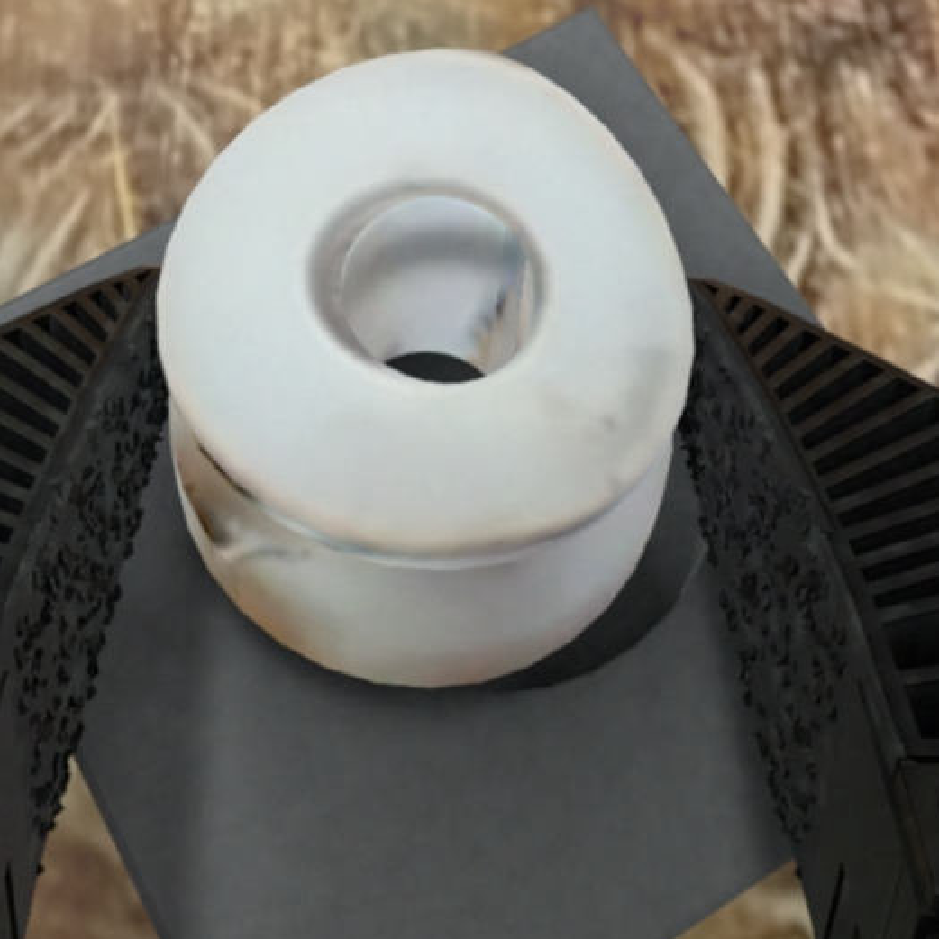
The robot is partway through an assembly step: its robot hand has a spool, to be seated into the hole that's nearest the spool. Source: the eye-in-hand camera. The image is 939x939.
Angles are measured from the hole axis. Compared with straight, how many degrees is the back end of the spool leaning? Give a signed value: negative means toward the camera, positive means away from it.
+9°
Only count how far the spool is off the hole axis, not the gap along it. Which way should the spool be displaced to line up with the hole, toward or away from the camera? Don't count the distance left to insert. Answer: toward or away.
away
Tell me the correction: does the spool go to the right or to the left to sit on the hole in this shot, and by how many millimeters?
To the right, 7.1 millimeters
